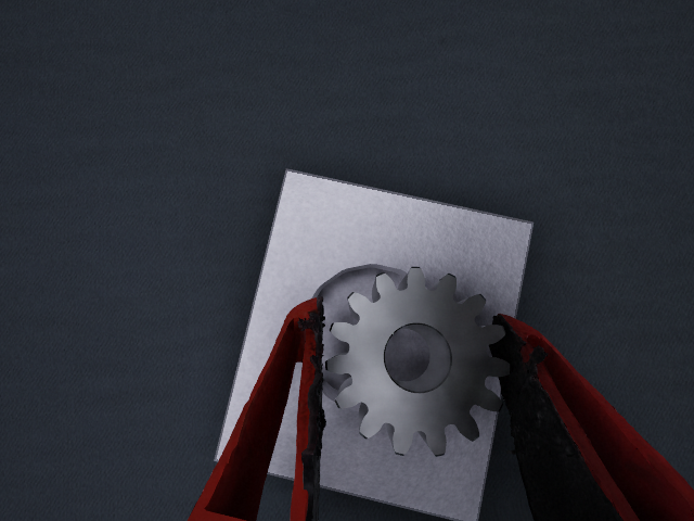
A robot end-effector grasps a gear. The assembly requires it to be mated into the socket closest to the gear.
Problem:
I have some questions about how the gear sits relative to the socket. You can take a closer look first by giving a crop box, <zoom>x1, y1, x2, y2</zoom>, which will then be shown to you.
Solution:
<zoom>200, 161, 560, 521</zoom>
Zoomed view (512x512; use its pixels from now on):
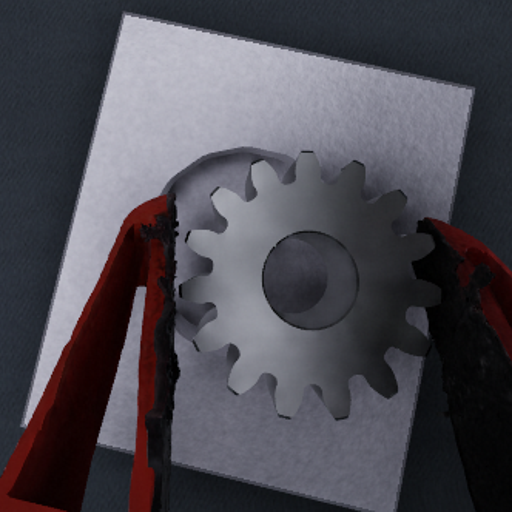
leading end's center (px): [291, 275]
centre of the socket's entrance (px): [246, 251]
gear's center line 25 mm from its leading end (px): [309, 279]
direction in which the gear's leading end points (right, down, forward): [0.02, 0.21, 0.98]
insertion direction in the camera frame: [0.02, 0.09, 1.00]
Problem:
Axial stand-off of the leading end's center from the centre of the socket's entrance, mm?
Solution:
Unclear when looking along the axis: roughly 0 to 12 mm. A side view would help.
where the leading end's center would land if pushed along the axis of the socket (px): [287, 271]
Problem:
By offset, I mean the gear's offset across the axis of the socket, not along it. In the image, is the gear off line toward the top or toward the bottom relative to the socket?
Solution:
Toward the bottom
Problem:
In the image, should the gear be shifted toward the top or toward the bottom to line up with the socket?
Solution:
Toward the top
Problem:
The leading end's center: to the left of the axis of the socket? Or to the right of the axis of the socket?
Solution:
right
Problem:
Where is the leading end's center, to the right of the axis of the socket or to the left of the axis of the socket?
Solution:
right
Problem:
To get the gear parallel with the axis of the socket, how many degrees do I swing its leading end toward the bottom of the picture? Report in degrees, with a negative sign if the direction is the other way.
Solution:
-7
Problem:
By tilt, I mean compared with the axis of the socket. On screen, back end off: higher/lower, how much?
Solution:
Higher, 7°
